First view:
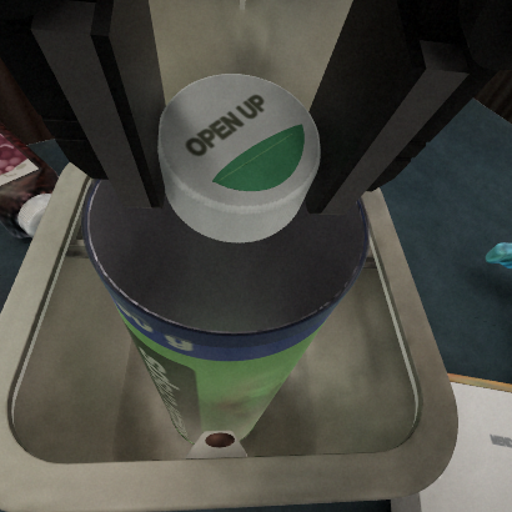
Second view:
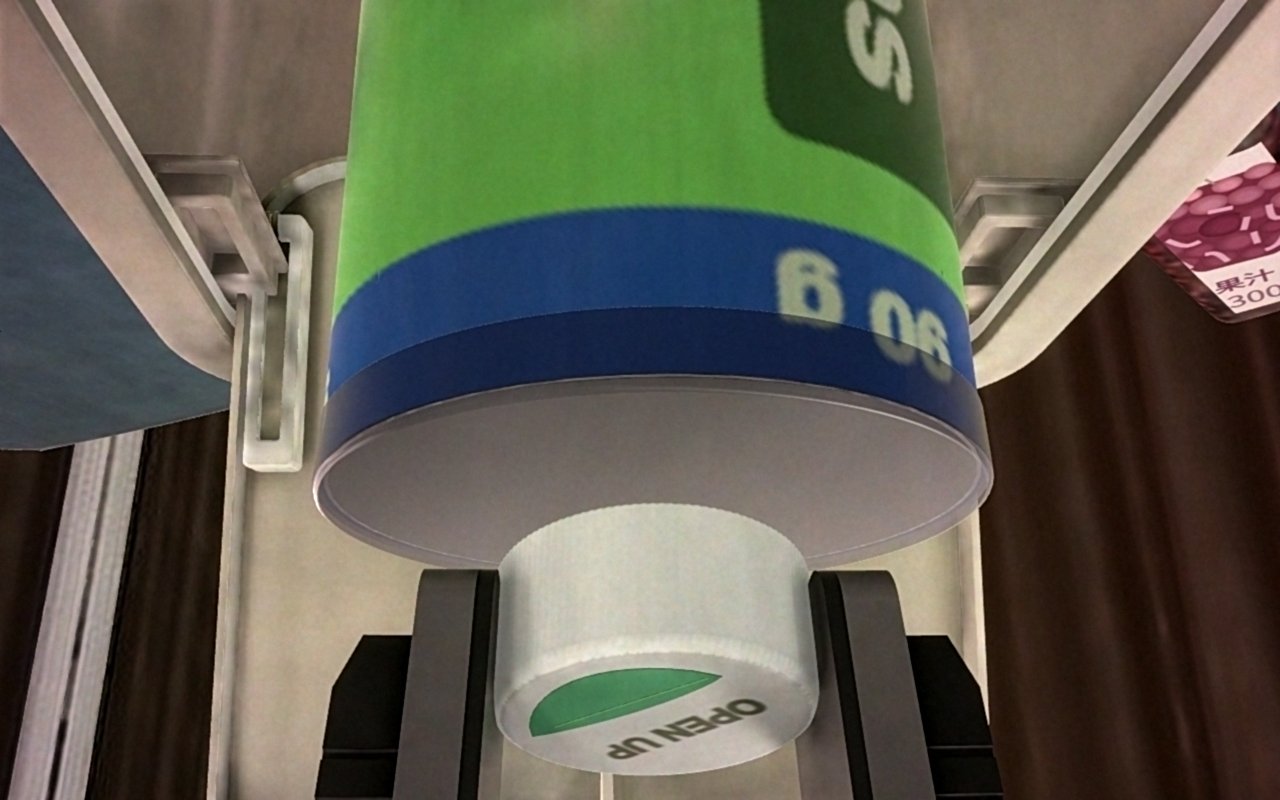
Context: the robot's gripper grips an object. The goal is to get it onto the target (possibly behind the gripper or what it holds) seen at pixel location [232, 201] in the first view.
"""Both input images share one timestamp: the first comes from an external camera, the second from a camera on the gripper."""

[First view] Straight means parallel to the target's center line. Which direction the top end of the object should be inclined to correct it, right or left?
It should be inclined to the left.

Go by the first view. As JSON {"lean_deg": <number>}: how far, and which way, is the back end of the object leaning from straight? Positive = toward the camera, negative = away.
{"lean_deg": 16}

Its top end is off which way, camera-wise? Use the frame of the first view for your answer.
Toward the camera.

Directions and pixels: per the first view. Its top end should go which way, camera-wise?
Away from the camera.
